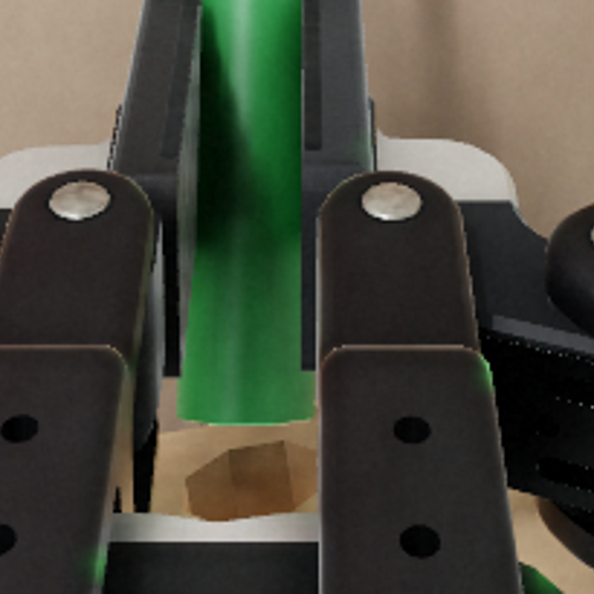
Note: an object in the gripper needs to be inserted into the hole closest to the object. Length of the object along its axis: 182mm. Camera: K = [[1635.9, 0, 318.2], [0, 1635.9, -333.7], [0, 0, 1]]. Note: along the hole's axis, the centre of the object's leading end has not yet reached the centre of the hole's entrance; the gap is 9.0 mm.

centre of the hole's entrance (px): (255, 481)
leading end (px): (245, 416)
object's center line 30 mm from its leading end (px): (251, 114)
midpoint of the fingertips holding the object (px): (253, 66)
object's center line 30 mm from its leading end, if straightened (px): (199, 131)
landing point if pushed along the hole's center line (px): (259, 500)

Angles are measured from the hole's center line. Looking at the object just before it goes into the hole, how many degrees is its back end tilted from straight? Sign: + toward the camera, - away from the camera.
-18°

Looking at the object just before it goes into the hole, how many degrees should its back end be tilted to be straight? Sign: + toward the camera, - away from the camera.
+18°

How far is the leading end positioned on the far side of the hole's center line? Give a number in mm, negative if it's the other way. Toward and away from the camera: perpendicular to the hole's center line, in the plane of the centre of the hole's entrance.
-4

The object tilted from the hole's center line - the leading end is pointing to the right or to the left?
left

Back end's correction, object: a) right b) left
b
